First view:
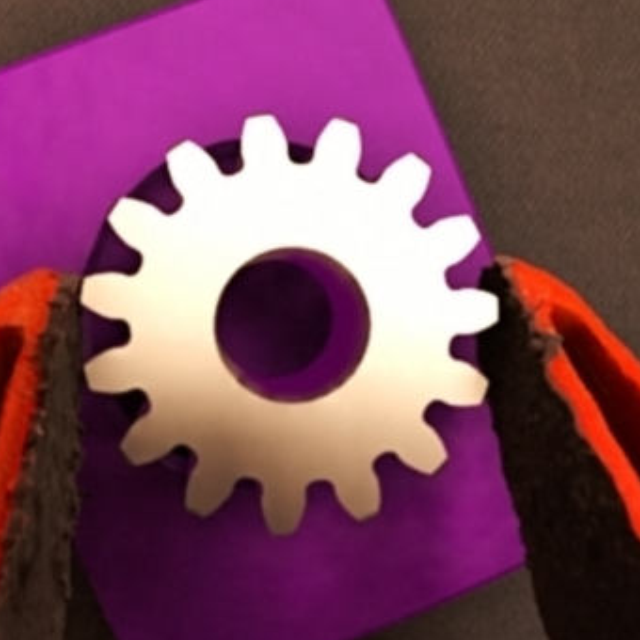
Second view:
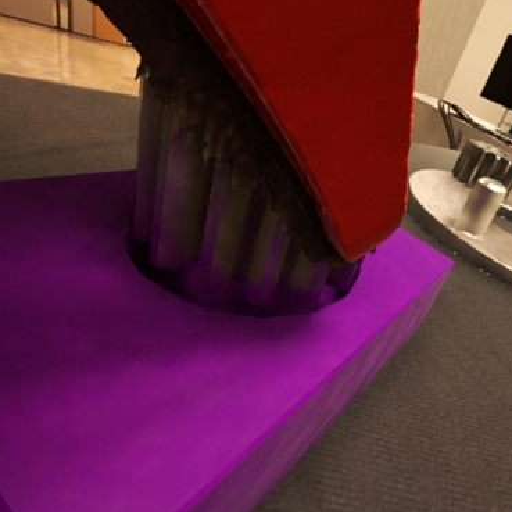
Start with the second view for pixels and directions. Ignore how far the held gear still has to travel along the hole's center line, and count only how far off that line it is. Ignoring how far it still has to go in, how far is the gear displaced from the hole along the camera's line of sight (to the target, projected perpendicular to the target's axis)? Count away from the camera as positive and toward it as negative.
-2.1 mm

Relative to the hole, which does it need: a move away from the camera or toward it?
away
